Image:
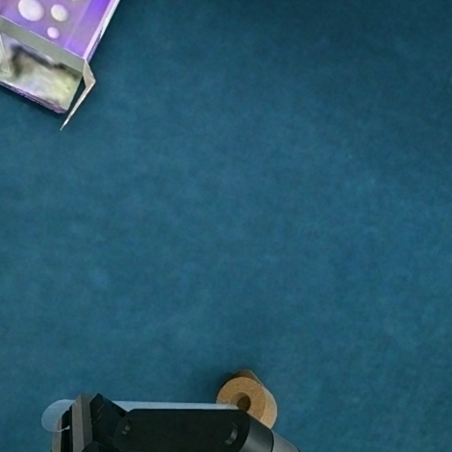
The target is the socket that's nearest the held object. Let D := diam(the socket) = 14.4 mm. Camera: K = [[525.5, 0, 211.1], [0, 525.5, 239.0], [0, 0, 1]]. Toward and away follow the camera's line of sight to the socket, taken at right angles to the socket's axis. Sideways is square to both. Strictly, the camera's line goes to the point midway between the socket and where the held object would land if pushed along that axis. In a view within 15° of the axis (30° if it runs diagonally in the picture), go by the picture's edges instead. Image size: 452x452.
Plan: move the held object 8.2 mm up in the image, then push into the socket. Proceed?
No. Swing the held object's tail end 9.6° up in the image and 5.2° farther from the camera, pivoting on its leading end. Then make that move, and slide it straight in.
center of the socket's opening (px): [240, 403]
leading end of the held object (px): [231, 412]
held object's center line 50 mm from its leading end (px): [202, 413]
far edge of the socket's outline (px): [231, 398]
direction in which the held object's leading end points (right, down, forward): [0.38, 0.29, 0.88]
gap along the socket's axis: 3.7 mm
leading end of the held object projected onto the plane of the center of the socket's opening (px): [233, 413]
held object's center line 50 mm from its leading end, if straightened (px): [202, 396]
